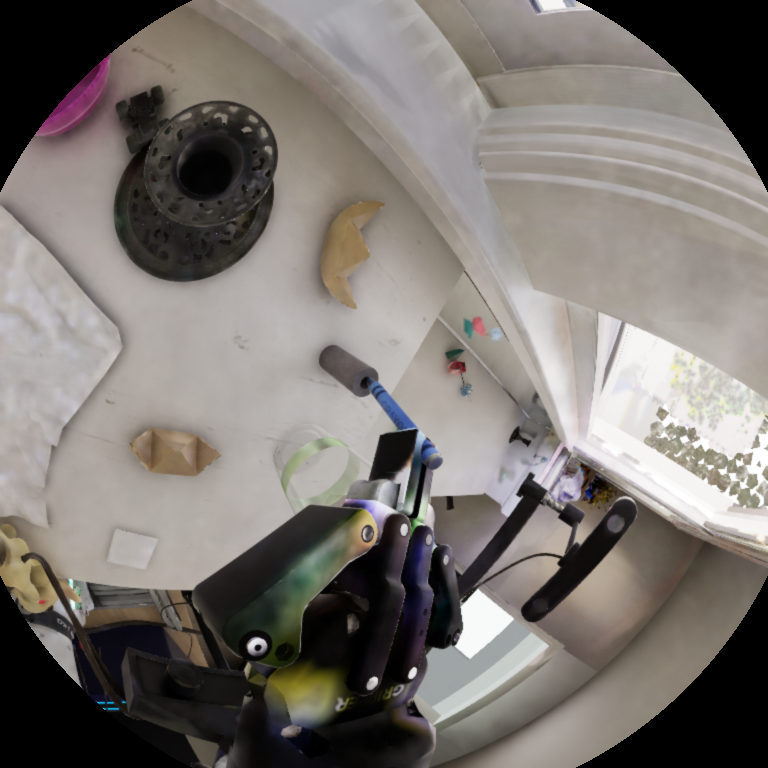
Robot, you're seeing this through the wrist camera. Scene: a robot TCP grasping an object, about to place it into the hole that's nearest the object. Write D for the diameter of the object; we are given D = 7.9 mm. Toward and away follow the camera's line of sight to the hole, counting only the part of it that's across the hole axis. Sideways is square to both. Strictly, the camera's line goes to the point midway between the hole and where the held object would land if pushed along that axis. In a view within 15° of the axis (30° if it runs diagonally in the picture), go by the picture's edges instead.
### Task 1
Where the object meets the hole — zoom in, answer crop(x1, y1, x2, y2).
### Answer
crop(320, 330, 420, 430)
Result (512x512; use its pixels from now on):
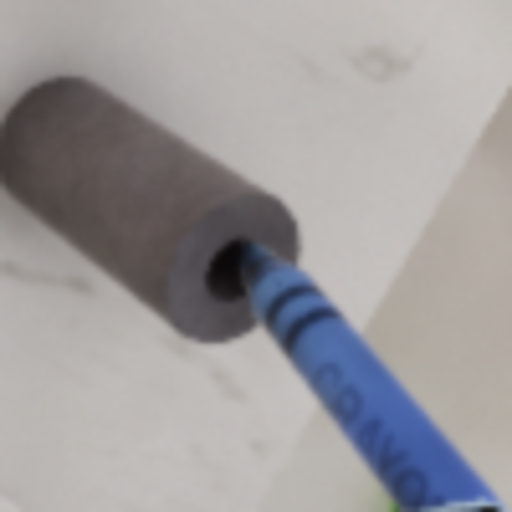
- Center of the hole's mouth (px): (235, 270)
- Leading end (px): (248, 253)
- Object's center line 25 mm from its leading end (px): (323, 348)
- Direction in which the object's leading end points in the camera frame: [-0.37, -0.43, 0.83]
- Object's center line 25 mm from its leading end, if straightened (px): (379, 344)
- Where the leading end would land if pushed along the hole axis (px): (221, 234)
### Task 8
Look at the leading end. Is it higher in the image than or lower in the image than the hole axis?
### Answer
Higher
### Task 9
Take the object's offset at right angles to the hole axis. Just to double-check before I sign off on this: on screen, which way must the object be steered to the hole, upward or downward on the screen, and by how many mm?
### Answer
Downward, 2.7 mm
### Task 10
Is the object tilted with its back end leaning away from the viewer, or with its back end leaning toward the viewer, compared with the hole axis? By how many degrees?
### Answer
14° toward
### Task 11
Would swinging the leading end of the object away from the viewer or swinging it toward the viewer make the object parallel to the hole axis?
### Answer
Toward
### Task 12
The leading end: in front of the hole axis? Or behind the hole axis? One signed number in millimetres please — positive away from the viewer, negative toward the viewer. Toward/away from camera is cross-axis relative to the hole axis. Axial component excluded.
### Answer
-5.6
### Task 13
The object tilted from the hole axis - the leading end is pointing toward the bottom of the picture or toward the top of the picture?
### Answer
Up
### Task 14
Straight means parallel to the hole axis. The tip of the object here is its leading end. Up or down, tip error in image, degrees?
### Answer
Up 9°
